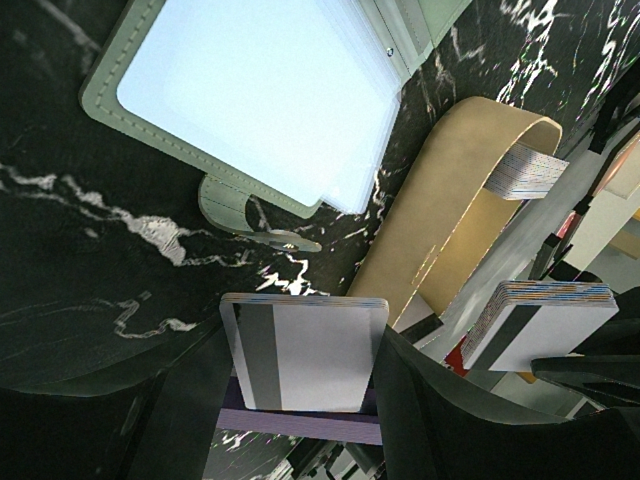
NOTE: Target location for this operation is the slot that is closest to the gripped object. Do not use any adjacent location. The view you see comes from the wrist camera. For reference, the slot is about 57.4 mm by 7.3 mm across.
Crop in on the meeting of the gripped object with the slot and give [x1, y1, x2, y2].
[170, 220, 430, 480]
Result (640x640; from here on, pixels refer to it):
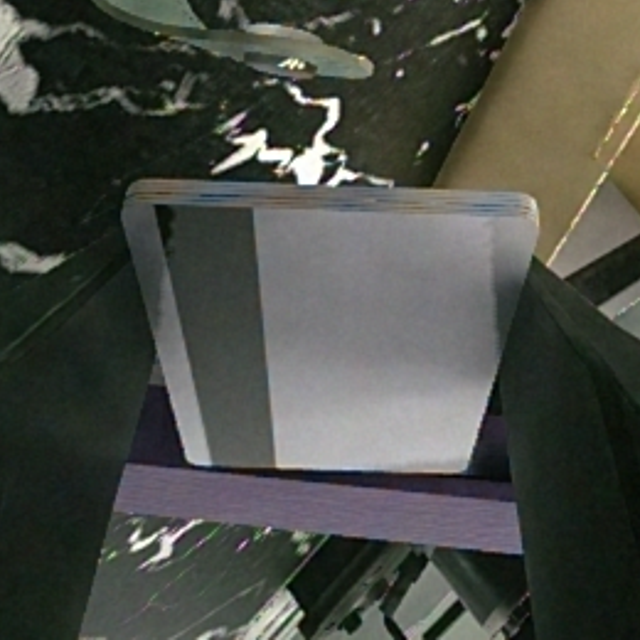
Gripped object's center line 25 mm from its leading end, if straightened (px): [316, 416]
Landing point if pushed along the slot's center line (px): [329, 464]
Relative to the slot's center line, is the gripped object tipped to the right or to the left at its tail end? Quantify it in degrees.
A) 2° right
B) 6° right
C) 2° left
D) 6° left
B
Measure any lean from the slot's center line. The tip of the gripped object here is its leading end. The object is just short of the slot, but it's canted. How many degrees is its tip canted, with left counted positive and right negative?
+6°
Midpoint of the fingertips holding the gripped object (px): [333, 223]
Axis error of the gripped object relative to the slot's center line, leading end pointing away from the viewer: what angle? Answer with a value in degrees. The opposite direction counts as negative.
-4
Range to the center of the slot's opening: 19.1 cm
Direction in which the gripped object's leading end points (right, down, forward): [-0.04, 0.72, 0.69]
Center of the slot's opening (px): [392, 451]
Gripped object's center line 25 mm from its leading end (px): [329, 403]
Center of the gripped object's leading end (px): [328, 459]
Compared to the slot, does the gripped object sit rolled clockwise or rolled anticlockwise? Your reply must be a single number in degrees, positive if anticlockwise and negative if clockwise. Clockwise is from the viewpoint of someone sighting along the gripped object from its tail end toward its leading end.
5
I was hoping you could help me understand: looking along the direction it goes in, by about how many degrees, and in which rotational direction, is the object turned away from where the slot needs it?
5° counterclockwise
